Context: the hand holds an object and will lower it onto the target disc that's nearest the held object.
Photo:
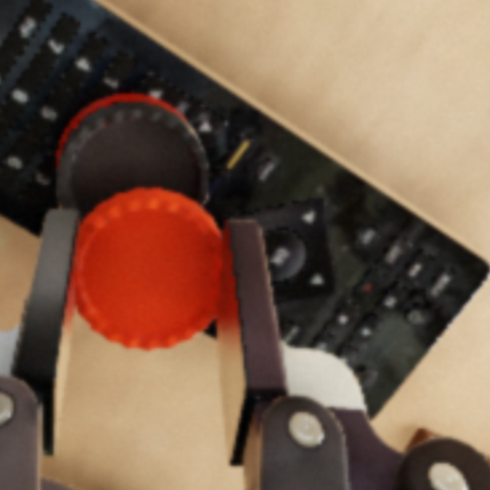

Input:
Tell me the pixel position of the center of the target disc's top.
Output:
(134, 183)
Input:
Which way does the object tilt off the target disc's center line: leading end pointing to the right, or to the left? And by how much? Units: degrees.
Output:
right, 4°
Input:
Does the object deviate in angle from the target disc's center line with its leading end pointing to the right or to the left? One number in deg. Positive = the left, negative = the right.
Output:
-4
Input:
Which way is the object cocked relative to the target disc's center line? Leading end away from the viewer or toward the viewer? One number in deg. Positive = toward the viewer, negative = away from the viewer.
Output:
-4
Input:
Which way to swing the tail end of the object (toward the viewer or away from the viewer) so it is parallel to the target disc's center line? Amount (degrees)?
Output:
away, 4°
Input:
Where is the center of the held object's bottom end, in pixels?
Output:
(148, 261)
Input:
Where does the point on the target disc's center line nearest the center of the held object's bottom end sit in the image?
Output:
(135, 193)
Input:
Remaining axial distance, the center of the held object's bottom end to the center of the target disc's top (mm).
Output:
5 mm
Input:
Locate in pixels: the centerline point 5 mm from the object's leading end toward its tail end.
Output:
(148, 273)
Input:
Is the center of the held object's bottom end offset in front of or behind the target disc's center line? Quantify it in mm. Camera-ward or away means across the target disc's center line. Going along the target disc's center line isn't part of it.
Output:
behind, 16 mm
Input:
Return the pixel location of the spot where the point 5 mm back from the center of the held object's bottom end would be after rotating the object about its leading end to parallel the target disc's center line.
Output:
(150, 274)
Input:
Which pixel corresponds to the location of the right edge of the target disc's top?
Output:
(210, 170)
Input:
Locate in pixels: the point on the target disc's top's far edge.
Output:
(144, 253)
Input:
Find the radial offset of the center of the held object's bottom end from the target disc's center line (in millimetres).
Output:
16 mm
